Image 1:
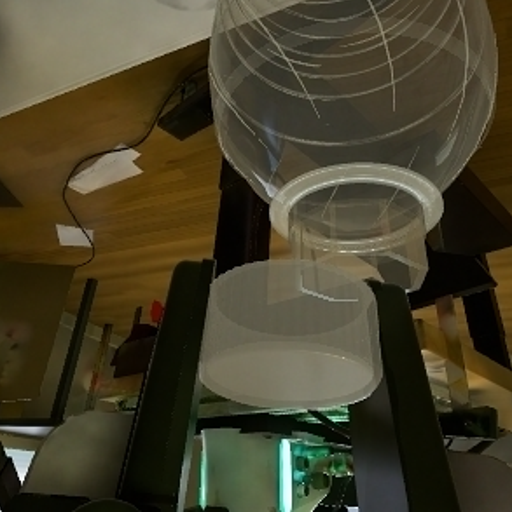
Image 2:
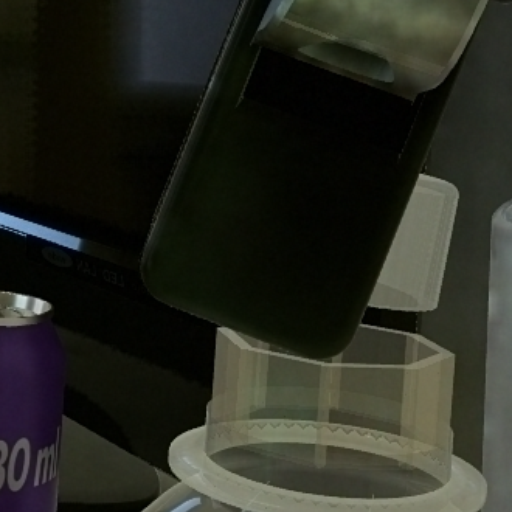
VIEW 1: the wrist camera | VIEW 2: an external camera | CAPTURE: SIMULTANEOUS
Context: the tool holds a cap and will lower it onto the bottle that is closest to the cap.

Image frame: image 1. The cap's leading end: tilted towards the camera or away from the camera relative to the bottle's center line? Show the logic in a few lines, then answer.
If it were straight, the cap would be seen about 71° from end-on
It's seen about 62° from end-on
Its back end leans 71 - 62 = 9° towards the camera, so its leading end points away from the camera
Final answer: Away

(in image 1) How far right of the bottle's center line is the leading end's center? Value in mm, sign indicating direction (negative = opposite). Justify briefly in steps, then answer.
Leading end at (289, 304), bottle at (358, 279)
Gap along the axis ≈ 4.7 mm
Pushed straight on, it lands at (289, 279)
Its miss has a component of 68.4 px left
Scale that way ≈ 5.73 px/mm
Offset = 68.4 / 5.73 = 11.9 mm
Final answer: -11.9

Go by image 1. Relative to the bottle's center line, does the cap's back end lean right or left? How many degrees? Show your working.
Leading end at (289, 304)
10 mm back along its center line: (288, 361)
If it were straight, that would be at (288, 364)
The difference has a component of 1.0 px right
At about 6.26 px/mm, that's 1.0 / 6.26 = 0.2 mm
Its back end leans asin(0.2 / 10) = 1° that way, so its leading end points left
Final answer: 1° right

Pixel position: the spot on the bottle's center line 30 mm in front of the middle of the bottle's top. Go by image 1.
(371, 480)

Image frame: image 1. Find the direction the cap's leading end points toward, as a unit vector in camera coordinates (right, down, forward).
[0.05, -0.76, 0.65]

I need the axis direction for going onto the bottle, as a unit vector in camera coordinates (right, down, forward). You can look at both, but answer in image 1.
[0.05, -0.85, 0.53]

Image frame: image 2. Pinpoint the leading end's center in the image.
(304, 275)

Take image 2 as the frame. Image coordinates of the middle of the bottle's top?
(333, 341)

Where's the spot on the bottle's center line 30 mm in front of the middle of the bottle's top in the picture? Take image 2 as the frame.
(354, 47)

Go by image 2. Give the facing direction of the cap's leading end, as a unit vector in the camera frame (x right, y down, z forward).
[-0.21, 0.98, 0.03]

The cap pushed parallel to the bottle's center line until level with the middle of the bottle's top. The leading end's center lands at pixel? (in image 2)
(301, 317)

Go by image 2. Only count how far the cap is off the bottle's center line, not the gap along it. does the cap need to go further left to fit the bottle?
no

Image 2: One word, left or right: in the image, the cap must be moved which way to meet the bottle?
right

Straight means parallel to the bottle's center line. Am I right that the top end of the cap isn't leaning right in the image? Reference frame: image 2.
No

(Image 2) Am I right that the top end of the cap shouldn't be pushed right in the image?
Yes
